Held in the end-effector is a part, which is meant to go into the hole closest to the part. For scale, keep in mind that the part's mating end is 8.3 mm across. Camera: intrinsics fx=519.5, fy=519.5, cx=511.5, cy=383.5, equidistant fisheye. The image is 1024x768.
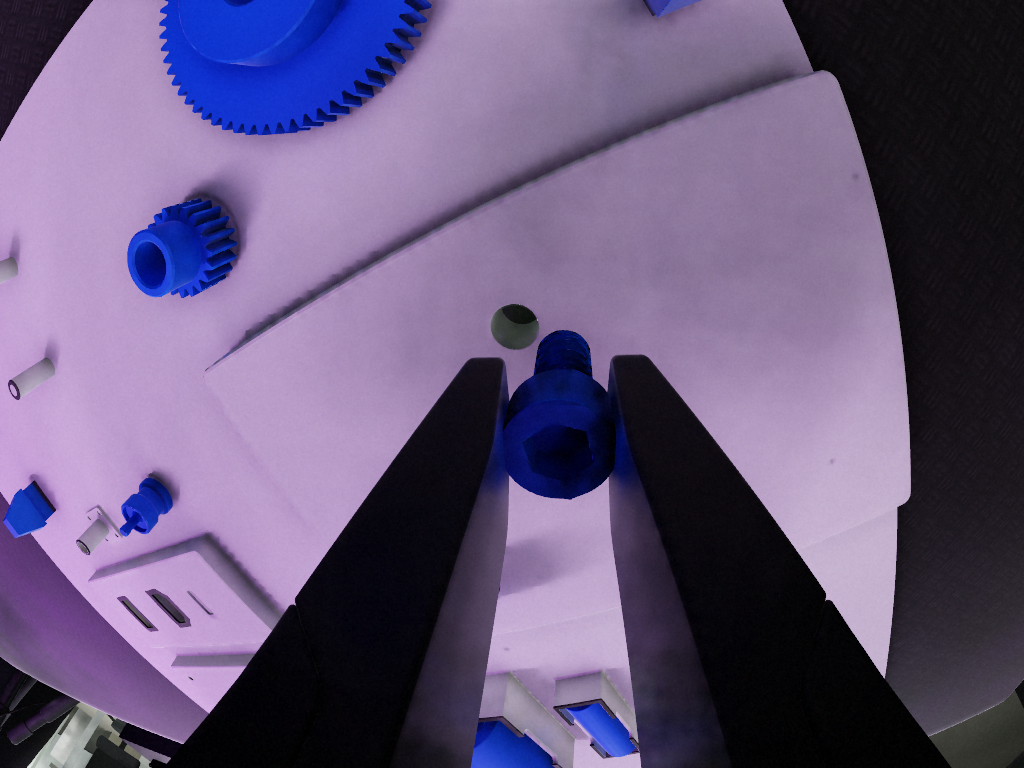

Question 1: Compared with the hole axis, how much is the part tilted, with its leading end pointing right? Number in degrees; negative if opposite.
0

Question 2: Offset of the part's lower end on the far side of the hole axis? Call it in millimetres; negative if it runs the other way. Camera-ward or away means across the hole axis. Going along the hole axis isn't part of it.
-3.9

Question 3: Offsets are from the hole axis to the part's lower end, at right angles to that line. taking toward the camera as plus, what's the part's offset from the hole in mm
+3.9 mm
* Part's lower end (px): (563, 353)
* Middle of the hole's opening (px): (514, 327)
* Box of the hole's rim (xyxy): [491, 304, 538, 349]
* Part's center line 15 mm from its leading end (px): (560, 398)
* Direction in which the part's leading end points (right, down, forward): [0.12, -0.44, 0.89]
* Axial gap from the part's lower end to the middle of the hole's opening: 17.1 mm
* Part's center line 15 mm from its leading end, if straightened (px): (560, 400)
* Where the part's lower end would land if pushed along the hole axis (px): (565, 317)
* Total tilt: 1°
